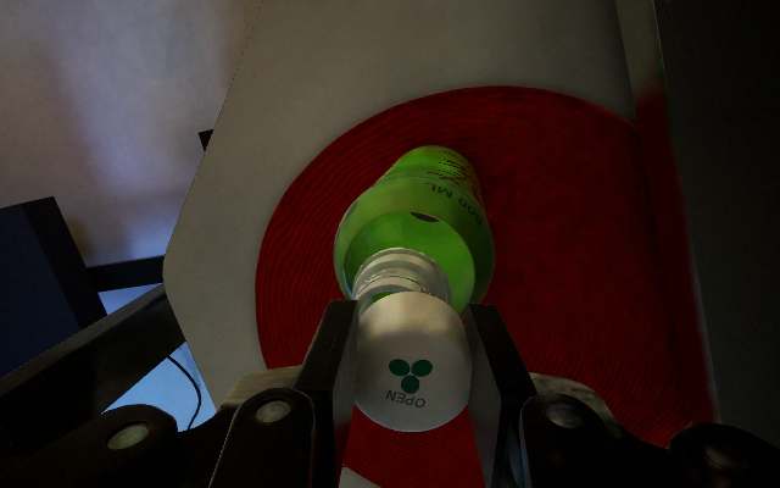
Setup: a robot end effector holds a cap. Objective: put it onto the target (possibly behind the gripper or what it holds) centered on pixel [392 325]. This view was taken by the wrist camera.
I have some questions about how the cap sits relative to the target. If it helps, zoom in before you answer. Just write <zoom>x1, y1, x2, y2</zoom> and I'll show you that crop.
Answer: <zoom>300, 230, 520, 450</zoom>
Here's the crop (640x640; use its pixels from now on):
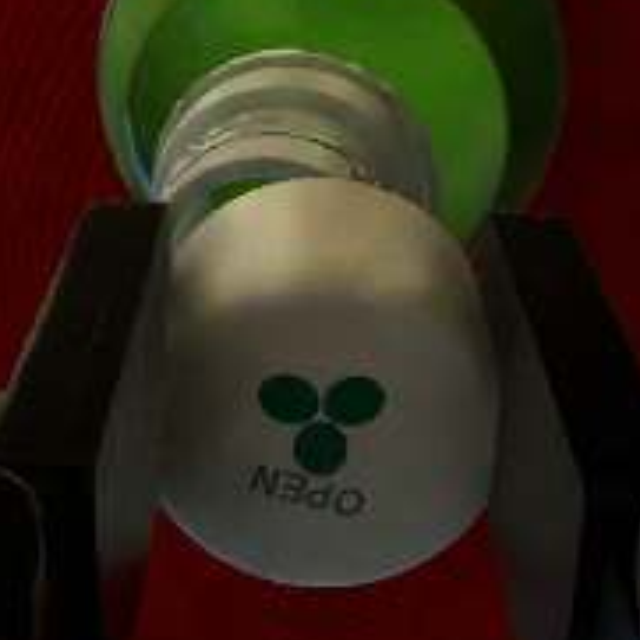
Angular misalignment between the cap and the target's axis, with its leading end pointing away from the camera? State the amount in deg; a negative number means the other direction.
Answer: 1.4
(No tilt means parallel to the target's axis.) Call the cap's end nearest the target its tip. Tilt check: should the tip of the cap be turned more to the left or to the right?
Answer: right
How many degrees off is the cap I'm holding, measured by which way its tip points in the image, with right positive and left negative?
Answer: -6.3°
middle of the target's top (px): (269, 275)
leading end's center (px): (319, 323)
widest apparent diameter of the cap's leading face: 327 px
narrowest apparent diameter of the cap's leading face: 289 px
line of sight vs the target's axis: 29.6 degrees
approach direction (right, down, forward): [0.15, -0.30, 0.94]
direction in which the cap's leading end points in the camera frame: [0.04, -0.30, 0.95]
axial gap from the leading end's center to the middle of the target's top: 8 mm
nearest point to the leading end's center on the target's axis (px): (257, 314)
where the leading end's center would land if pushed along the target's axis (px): (328, 283)
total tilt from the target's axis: 6.4 degrees
